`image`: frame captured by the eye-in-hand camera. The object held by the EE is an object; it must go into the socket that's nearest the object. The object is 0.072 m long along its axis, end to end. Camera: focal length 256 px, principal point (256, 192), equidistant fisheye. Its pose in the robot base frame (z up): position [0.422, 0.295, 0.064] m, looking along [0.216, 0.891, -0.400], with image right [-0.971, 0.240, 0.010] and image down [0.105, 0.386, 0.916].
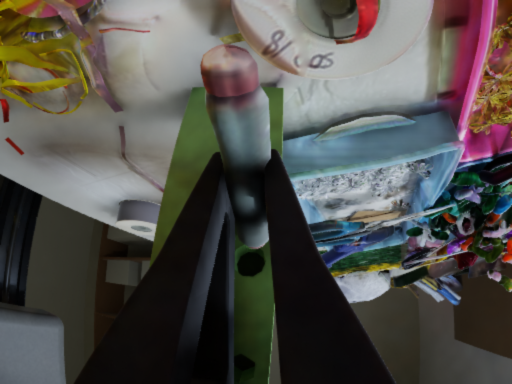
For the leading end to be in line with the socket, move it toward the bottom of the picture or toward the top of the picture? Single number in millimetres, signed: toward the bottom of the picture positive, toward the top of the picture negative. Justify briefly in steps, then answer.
Leading end at (255, 241), socket at (248, 260)
Gap along the axis ≈ 0.9 mm
Pushed straight in, it lands at (255, 242)
Its miss has a component of 17.7 px toward the top of the picture
Scale that way ≈ 2.59 px/mm
Offset = 17.7 / 2.59 = 6.8 mm
So: 6.8
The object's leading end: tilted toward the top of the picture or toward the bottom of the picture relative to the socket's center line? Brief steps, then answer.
Leading end at (255, 241)
50 mm back along its center line: (240, 140)
If it were straight, that would be at (246, 186)
The difference has a component of 49.6 px toward the top of the picture
At about 4.17 px/mm, that's 49.6 / 4.17 = 11.9 mm
Its back end leans asin(11.9 / 50) = 14° that way, so its leading end points toward the bottom of the picture
So: down
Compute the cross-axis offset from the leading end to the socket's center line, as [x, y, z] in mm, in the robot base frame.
[2.6, -0.5, 6.8]
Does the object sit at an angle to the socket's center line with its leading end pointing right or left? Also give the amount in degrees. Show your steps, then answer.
Leading end at (255, 241)
50 mm back along its center line: (240, 140)
If it were straight, that would be at (246, 186)
The difference has a component of 7.5 px left
At about 4.82 px/mm, that's 7.5 / 4.82 = 1.6 mm
Its back end leans asin(1.6 / 50) = 2° that way, so its leading end points right
So: right, 2°
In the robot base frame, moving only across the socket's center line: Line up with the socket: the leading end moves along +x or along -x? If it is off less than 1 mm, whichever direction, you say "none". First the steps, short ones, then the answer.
Move right ≈ -2.6 mm, along [-0.98, 0.20, 0.01]
Move toward the bottom of the picture ≈ 6.8 mm, along [0.01, 0.00, 1.00]
x: -2.6 × -0.98 + 6.8 × 0.01 = 2.6 mm
So: +x
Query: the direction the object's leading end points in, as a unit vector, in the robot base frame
[0.17, 0.96, 0.24]
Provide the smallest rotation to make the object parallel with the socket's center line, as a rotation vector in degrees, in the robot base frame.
[-13, 3, -2]
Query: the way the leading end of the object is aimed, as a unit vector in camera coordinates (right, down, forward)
[0.07, 0.61, 0.79]
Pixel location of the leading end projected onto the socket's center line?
(248, 259)
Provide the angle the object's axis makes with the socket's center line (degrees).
14°
